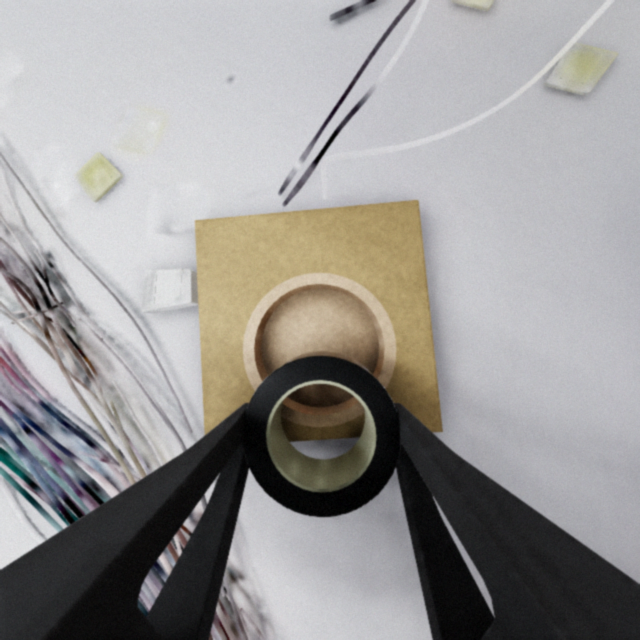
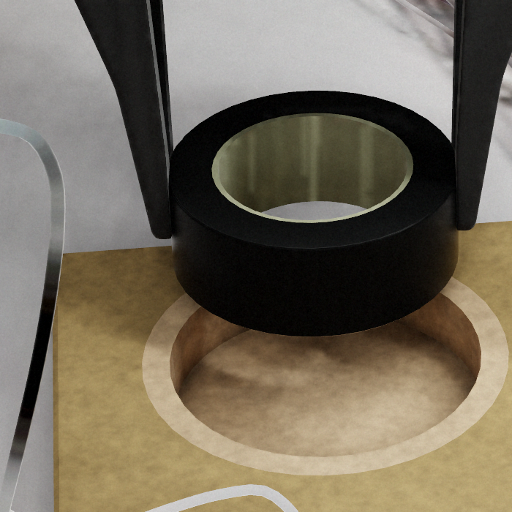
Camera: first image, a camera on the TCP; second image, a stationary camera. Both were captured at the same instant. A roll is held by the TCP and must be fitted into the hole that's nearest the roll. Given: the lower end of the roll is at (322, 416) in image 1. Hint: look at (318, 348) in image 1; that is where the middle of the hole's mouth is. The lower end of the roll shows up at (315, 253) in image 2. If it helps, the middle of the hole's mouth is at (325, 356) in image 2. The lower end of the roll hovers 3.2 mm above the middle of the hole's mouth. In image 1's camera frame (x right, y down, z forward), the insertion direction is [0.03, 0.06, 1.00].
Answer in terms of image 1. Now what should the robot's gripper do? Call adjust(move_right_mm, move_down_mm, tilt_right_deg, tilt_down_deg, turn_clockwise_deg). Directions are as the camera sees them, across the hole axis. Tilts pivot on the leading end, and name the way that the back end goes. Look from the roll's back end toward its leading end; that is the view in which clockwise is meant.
adjust(-1.8, -29.5, 0, -1, 0)
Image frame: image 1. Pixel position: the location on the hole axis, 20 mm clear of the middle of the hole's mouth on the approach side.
(316, 351)
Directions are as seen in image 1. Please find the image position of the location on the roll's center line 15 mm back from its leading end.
(321, 429)
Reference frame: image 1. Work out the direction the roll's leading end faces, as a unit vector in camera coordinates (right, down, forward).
[0.04, 0.04, 1.00]
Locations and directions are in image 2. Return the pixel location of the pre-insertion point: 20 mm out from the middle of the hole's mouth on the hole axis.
(321, 273)
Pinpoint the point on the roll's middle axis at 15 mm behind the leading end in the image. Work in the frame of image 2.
(313, 191)
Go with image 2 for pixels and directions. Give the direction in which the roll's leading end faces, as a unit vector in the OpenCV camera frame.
[0.01, 0.80, 0.60]
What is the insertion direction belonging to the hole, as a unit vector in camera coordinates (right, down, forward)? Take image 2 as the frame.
[0.02, 0.79, 0.62]
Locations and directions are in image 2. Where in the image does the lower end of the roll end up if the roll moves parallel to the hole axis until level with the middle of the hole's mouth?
(316, 266)
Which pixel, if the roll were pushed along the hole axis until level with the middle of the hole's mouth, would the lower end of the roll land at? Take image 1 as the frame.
(322, 413)
